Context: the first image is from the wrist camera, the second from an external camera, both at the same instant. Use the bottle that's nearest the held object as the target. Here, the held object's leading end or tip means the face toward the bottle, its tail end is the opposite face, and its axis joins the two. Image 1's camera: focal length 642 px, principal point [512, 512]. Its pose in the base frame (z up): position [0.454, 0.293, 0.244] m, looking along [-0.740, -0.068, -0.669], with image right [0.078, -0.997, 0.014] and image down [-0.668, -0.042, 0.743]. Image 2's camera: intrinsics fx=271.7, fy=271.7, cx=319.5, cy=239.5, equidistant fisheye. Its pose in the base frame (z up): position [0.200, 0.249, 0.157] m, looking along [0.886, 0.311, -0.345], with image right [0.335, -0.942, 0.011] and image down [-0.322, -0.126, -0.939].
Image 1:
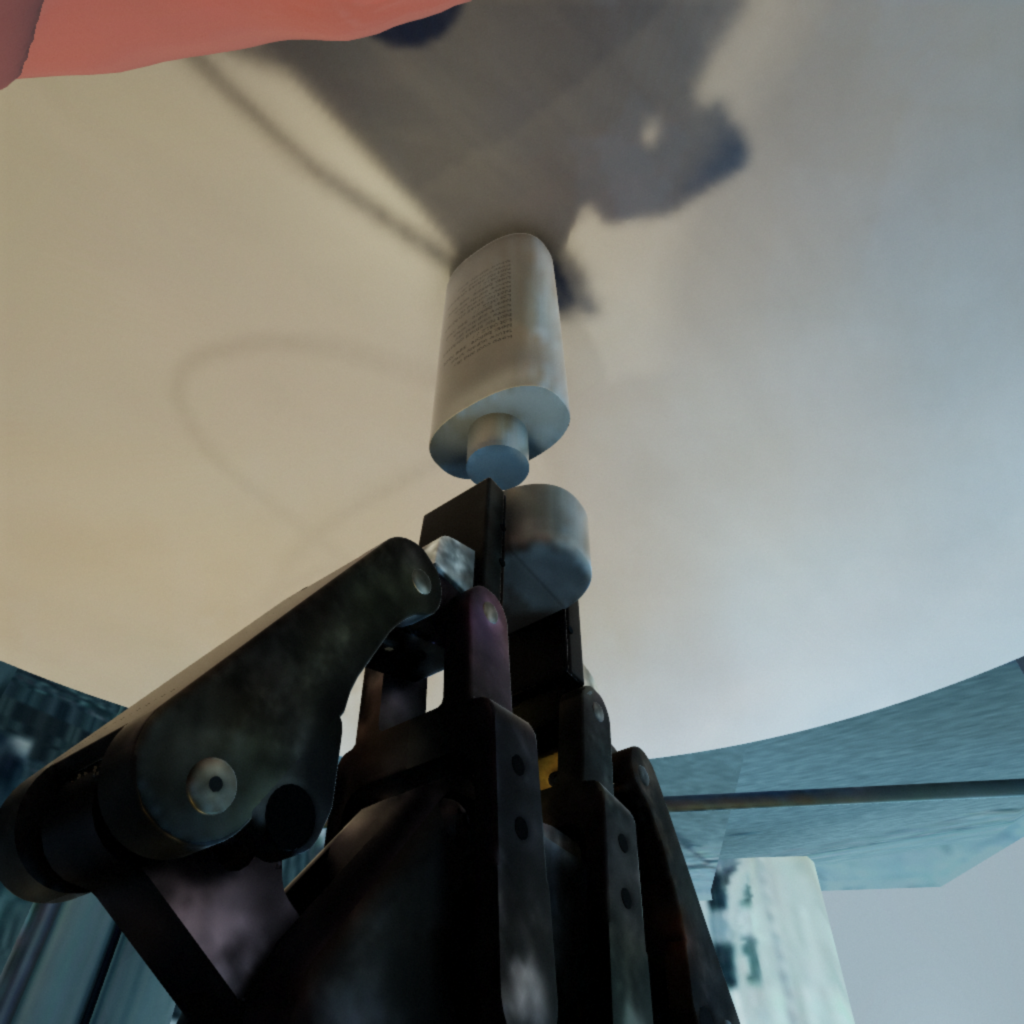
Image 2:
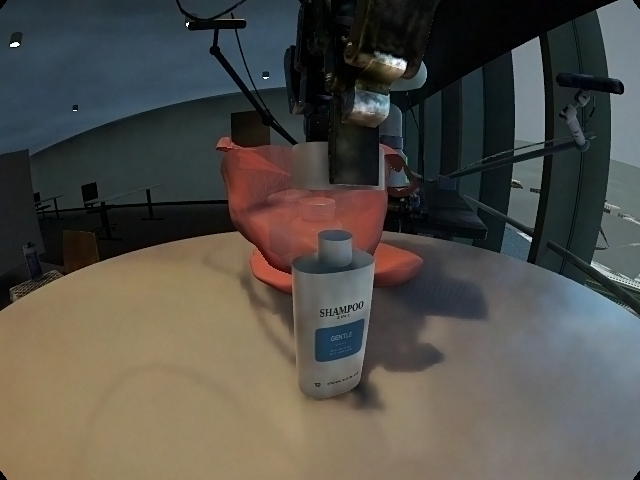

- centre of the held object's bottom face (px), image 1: [505, 538]
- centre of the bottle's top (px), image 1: [497, 468]
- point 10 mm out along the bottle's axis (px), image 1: [497, 493]
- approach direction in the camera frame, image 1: [-0.01, -0.74, 0.67]
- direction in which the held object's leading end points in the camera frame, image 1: [0.04, -0.64, 0.77]
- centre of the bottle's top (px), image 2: [335, 234]
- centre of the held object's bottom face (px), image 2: [339, 189]
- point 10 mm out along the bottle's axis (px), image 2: [335, 216]
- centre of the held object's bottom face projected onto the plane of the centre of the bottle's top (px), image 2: [337, 236]
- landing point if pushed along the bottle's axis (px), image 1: [504, 473]
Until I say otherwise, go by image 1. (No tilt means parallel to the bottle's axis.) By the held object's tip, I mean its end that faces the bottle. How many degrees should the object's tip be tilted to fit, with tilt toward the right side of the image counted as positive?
-3°
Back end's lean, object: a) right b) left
b
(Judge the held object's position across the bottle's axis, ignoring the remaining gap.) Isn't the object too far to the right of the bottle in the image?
Yes
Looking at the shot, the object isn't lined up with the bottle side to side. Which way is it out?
Right
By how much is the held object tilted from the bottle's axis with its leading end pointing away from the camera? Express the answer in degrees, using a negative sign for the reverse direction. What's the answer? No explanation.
+8
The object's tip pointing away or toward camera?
away
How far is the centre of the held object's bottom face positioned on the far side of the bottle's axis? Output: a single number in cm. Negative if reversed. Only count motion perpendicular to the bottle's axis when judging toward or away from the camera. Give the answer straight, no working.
+0.21
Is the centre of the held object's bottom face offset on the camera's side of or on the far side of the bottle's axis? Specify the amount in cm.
far side, 0.21 cm
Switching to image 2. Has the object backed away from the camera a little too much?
No
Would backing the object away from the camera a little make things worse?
No
